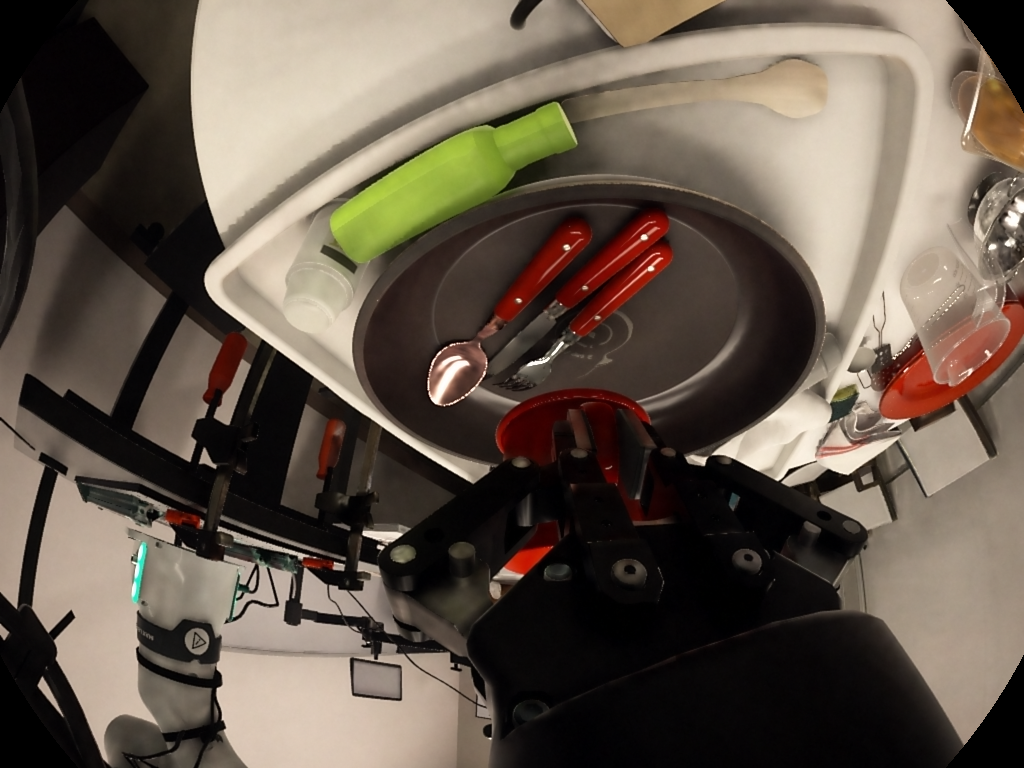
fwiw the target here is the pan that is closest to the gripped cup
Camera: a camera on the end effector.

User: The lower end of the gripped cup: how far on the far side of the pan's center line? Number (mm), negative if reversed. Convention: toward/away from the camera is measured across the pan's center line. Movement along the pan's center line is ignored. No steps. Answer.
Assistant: -15
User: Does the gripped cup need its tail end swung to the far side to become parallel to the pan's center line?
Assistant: yes
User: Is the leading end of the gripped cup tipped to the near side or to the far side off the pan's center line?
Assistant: far side
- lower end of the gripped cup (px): (573,432)
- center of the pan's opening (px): (594,397)
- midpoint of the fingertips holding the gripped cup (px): (596,431)
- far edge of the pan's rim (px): (594,471)
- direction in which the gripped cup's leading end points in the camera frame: [0.03, -0.78, 0.62]
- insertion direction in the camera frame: [0.03, -0.85, 0.52]
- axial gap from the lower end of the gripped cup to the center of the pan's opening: 31 mm
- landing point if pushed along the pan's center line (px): (571,388)
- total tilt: 7°
